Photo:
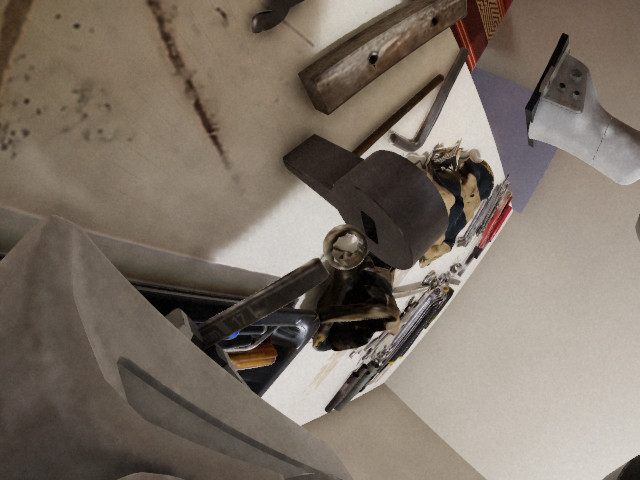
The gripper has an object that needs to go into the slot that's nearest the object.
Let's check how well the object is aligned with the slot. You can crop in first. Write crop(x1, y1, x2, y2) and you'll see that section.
crop(210, 170, 430, 390)
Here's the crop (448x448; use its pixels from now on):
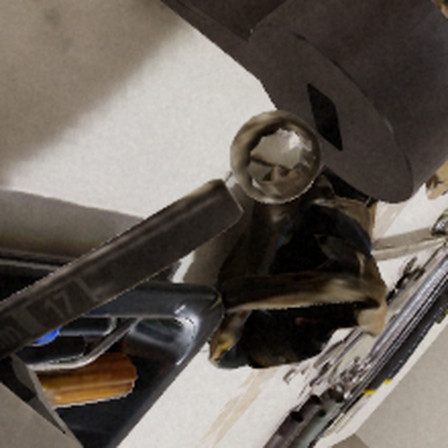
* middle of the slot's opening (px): (325, 118)
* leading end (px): (313, 133)
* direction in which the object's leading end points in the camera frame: [0.85, -0.52, 0.04]
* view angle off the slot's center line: 70.6 degrees
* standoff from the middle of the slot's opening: 6.7 mm
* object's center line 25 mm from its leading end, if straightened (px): (237, 200)
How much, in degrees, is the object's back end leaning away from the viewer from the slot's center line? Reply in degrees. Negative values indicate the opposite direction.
8.2
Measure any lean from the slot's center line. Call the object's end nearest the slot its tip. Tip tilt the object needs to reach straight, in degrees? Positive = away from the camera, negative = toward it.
+8.2°
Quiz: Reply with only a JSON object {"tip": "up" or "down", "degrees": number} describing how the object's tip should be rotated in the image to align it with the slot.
{"tip": "up", "degrees": 10.0}
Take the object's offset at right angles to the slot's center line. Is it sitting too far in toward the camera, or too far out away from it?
Too far in toward the camera
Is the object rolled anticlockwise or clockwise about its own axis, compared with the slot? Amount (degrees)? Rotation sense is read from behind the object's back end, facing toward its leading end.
30.3 degrees anticlockwise
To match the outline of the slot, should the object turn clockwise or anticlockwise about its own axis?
clockwise
